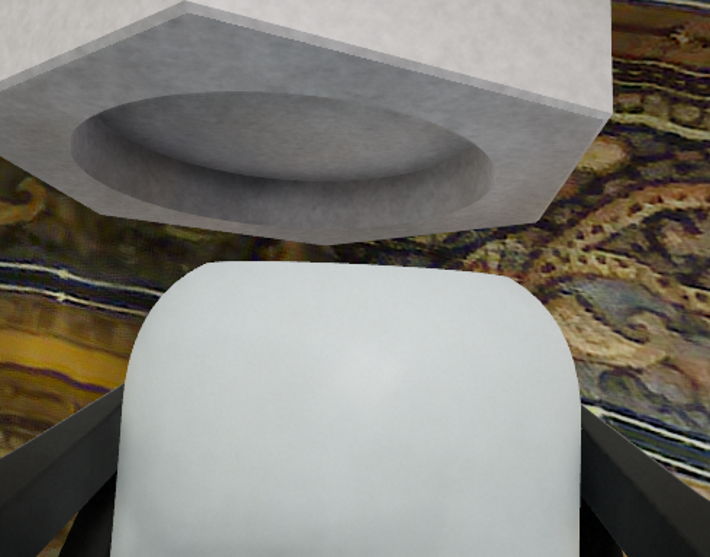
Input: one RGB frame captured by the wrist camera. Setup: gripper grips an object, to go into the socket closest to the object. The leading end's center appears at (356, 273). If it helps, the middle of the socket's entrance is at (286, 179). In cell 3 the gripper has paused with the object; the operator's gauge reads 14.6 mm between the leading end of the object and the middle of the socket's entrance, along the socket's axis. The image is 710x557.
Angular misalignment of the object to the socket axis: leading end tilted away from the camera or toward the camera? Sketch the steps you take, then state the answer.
Leading end at (356, 273)
30 mm back along its center line: (347, 466)
If it were straight, that would be at (347, 470)
The difference has a component of 2.9 px away from the camera
At about 0.77 px/mm, that's 2.9 / 0.77 = 3.8 mm
Its back end leans asin(3.8 / 30) = 7° that way, so its leading end points toward the camera
Final answer: toward
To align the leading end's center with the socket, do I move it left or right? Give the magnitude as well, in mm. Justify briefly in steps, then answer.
Leading end at (356, 273), socket at (286, 179)
Gap along the axis ≈ 14.6 mm
Pushed straight in, it lands at (360, 183)
Its miss has a component of 73.9 px right
Scale that way ≈ 6.25 px/mm
Offset = 73.9 / 6.25 = 11.8 mm
Final answer: left, 11.8 mm
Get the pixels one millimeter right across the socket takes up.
6.3
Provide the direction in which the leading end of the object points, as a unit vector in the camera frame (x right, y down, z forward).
[0.05, -1.00, 0.04]
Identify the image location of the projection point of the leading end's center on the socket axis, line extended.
(281, 269)
